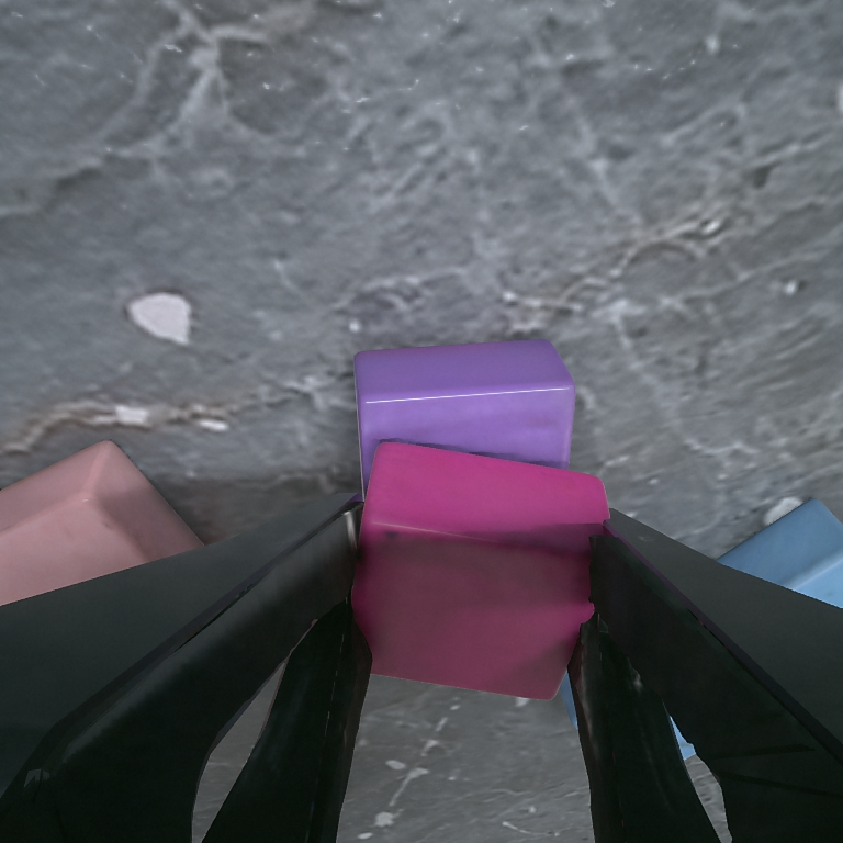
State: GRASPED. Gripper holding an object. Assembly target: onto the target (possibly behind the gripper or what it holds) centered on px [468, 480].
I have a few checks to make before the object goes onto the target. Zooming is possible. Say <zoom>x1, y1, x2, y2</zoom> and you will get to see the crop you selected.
<zoom>280, 310, 690, 720</zoom>
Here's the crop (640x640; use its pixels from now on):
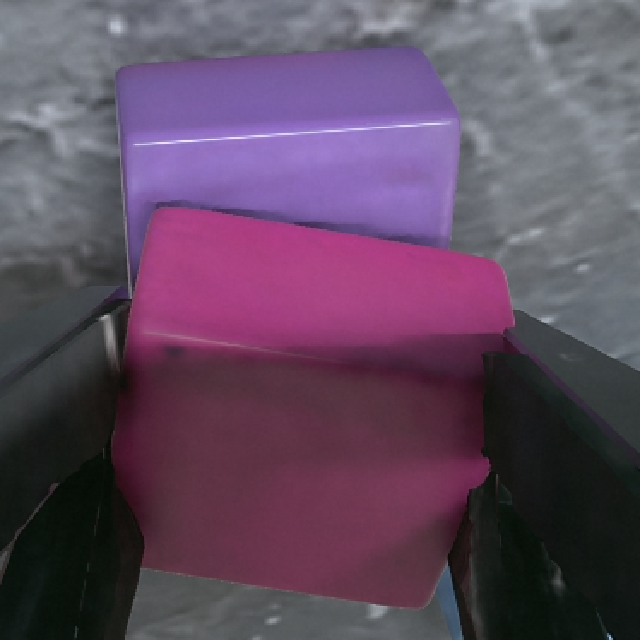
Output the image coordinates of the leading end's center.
(297, 351)
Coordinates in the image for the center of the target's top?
(293, 266)
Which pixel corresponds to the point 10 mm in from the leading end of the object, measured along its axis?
(294, 436)
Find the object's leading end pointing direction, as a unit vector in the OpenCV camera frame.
[0.08, -0.60, 0.80]
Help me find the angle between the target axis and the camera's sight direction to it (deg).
37°
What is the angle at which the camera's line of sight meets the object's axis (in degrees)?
46°
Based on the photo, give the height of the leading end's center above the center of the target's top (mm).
4.8 mm
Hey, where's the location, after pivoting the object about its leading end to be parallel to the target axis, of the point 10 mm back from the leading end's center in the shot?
(317, 428)
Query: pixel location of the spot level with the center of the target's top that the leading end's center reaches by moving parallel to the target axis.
(288, 318)
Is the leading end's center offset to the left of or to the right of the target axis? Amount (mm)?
Left, 1.8 mm
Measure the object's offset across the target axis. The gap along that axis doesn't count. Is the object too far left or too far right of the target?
left
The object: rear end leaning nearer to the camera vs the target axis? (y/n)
No
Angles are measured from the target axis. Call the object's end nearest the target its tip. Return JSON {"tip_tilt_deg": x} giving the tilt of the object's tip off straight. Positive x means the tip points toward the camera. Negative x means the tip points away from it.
{"tip_tilt_deg": 3}
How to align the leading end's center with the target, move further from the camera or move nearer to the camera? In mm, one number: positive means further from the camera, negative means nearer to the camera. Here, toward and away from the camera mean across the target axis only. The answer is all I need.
-5.9
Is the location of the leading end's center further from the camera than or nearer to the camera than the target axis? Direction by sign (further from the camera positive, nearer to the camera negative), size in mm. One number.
5.9
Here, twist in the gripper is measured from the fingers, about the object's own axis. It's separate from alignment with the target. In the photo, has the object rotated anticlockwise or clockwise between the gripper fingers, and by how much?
It has rotated 11° clockwise between the fingers.
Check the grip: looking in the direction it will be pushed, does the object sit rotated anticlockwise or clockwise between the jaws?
It sits rotated clockwise between the jaws.
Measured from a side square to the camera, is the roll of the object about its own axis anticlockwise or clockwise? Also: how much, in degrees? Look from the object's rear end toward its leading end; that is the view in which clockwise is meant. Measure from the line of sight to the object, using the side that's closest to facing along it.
Clockwise, 9°
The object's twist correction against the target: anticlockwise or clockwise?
The twist correction is anticlockwise.
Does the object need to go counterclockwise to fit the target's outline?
Yes
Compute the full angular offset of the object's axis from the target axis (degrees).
12°
